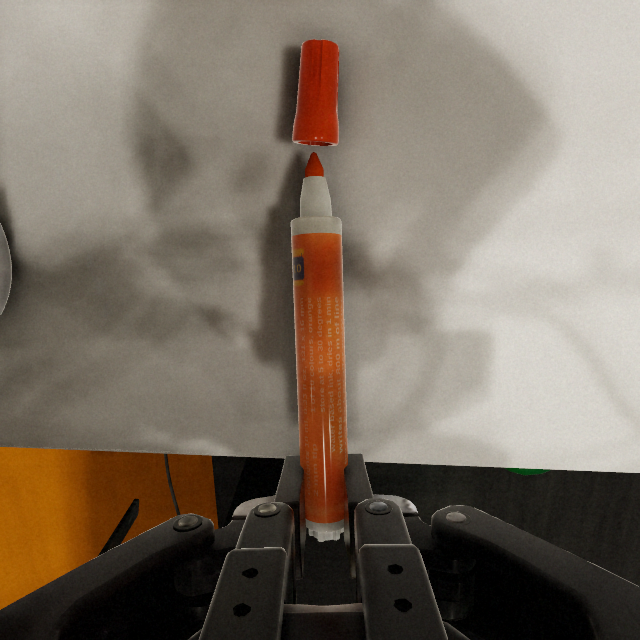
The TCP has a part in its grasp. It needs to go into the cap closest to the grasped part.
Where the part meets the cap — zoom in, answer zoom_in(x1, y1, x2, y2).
zoom_in(270, 130, 380, 240)
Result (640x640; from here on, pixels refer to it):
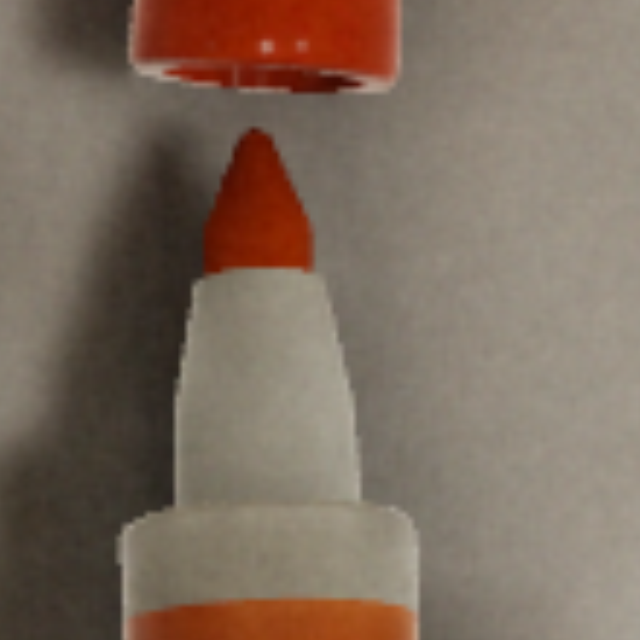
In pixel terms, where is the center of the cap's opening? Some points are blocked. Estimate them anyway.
[263, 78]
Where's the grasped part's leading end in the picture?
[254, 127]
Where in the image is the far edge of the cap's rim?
[262, 88]
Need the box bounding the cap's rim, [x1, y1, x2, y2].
[162, 65, 365, 90]
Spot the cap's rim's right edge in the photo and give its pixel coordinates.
[365, 85]
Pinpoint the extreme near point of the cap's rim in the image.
[264, 66]
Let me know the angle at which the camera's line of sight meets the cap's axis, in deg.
84°
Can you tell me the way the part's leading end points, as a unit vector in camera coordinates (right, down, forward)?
[-0.03, -1.00, -0.05]
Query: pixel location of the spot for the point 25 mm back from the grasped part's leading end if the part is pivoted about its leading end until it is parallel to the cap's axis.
[229, 587]
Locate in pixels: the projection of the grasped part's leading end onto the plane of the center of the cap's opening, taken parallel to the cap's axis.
[257, 77]
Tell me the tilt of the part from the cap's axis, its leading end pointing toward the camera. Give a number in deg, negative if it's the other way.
-13
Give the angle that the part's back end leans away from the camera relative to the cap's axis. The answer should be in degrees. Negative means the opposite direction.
-13
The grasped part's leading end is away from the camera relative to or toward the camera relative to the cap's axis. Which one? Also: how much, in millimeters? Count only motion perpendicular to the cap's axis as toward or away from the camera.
Can't tell exactly from this view: probably between 7.0 mm toward and 6.0 mm away. A closer look or another angle would help.
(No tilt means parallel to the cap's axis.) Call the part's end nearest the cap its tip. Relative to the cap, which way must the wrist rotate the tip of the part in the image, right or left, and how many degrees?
Right, 5 degrees
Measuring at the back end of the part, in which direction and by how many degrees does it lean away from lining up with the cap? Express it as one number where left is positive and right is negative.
-5°
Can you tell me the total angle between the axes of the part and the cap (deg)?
14°
